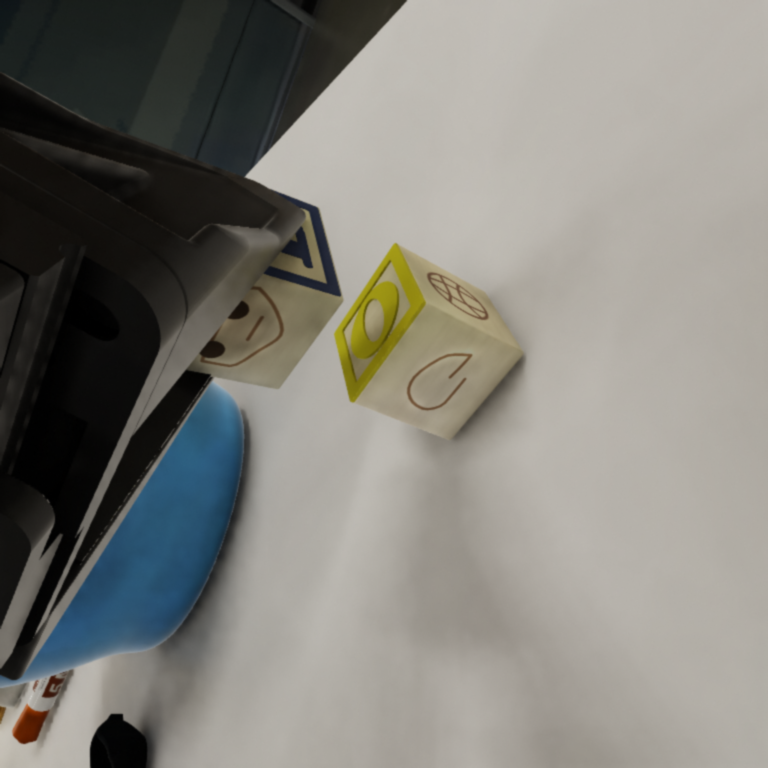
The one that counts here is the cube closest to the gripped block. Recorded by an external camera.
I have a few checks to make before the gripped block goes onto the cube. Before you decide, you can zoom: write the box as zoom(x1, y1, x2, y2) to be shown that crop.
zoom(90, 90, 480, 480)
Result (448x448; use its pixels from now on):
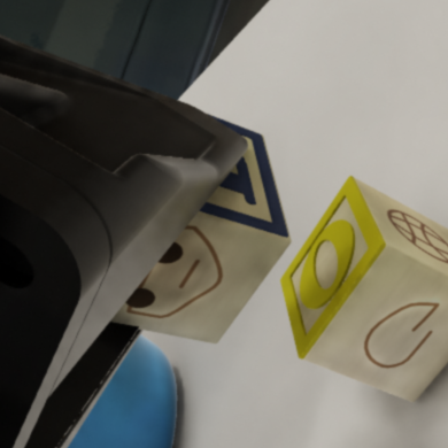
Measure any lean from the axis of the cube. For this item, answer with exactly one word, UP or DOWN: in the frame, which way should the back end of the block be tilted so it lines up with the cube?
UP
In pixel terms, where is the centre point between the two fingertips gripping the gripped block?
(178, 201)
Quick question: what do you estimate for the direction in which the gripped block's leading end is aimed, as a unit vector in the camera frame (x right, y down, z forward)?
[0.81, 0.18, 0.55]
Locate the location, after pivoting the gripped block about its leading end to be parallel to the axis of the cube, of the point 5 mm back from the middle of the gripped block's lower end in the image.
(217, 229)
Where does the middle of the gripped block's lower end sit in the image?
(240, 239)
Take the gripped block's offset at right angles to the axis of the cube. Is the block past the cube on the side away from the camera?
No
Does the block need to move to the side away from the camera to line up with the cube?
Yes
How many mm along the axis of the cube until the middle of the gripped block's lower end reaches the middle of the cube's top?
19 mm
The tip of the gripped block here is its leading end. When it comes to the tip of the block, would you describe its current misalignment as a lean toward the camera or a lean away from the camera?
Away
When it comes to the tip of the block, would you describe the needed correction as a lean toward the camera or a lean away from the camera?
Toward
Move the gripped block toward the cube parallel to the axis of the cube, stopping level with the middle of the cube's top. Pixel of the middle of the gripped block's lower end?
(324, 278)
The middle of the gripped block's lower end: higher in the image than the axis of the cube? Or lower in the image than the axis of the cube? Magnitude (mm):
Lower, 3 mm
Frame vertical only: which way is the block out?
Toward the bottom
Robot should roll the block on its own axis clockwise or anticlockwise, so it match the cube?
anticlockwise
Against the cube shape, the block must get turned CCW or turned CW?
CCW
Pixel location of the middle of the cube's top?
(325, 263)
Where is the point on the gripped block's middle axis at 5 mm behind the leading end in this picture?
(216, 233)
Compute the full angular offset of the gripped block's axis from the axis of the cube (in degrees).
11°
